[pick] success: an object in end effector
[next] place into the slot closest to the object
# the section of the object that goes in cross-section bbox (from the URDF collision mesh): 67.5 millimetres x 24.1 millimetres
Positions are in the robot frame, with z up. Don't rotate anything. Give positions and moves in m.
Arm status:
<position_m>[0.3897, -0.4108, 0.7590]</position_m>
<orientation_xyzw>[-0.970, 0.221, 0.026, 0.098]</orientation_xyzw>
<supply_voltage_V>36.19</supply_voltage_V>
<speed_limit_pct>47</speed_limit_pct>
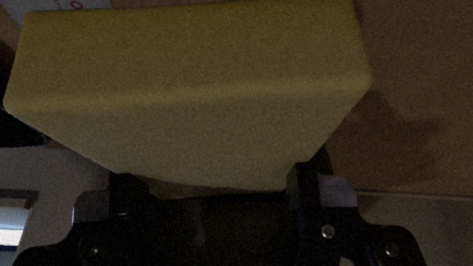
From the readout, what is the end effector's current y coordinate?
-0.4108 m

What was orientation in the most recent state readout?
[-0.970, 0.221, 0.026, 0.098]

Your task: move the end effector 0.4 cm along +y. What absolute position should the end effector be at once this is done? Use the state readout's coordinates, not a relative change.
[0.3897, -0.4068, 0.7590]
